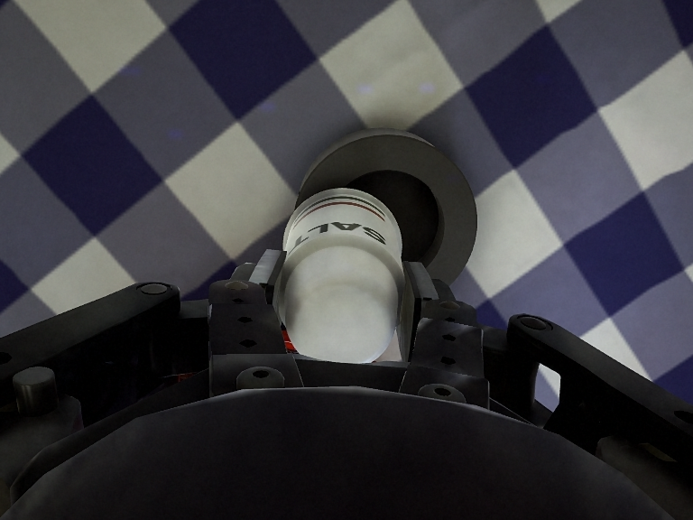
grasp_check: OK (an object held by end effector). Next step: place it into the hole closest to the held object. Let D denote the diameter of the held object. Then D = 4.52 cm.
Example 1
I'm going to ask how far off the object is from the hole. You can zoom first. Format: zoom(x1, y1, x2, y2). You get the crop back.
zoom(180, 40, 550, 410)
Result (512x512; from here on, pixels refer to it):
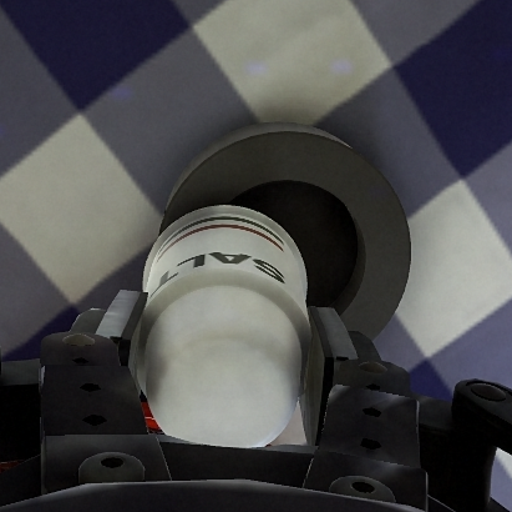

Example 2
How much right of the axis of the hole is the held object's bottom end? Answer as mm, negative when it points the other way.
-17

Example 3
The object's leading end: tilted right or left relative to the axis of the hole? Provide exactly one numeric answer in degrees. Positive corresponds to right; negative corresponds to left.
1.4
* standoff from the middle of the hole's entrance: 3 mm
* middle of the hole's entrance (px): [284, 262]

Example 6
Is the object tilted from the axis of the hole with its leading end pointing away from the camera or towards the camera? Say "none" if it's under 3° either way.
none
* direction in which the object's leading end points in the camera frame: [0.00, -0.32, 0.95]
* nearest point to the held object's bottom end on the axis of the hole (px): [285, 265]
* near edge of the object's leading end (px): [208, 205]

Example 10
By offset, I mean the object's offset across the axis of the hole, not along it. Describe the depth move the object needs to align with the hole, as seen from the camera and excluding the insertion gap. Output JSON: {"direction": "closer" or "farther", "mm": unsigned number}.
{"direction": "closer", "mm": 2}

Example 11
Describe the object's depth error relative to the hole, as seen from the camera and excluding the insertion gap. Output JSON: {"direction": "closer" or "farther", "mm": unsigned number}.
{"direction": "farther", "mm": 2}
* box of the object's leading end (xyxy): [144, 204, 306, 359]
